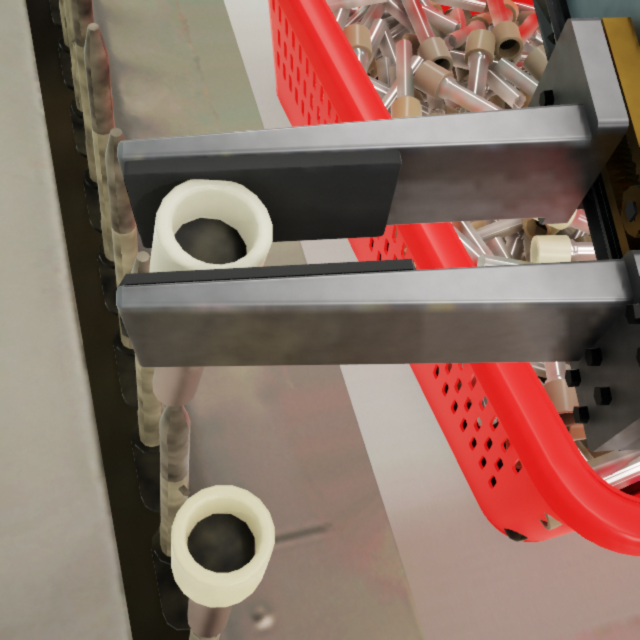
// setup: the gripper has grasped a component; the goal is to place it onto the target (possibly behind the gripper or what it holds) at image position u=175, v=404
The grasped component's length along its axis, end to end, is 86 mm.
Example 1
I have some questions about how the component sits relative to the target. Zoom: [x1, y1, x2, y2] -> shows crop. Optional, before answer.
[130, 340, 230, 440]
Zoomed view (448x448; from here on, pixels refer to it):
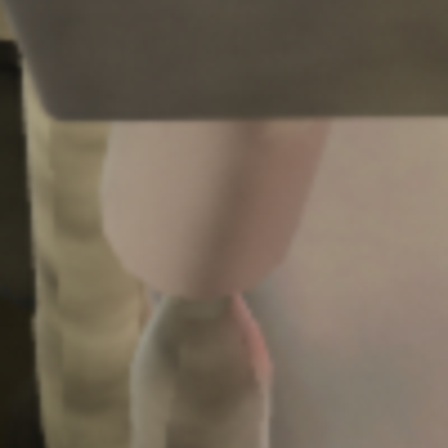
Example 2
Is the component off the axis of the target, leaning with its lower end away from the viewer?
Yes
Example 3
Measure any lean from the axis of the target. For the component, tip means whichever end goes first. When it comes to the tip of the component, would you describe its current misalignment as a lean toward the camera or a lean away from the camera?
Away
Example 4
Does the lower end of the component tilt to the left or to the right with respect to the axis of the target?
Left
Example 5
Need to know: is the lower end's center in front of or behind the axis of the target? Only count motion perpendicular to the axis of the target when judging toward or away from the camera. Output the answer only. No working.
Behind
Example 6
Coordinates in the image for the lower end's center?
x=200, y=205
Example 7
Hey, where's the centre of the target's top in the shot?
x=202, y=290
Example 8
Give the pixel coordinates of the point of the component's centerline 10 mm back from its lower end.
x=215, y=148
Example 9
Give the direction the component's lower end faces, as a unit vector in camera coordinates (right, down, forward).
[-0.24, 0.41, 0.88]
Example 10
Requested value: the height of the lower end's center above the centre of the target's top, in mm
9.2 mm
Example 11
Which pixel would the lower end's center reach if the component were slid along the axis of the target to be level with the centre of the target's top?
x=200, y=268
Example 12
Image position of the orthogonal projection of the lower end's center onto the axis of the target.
x=202, y=228
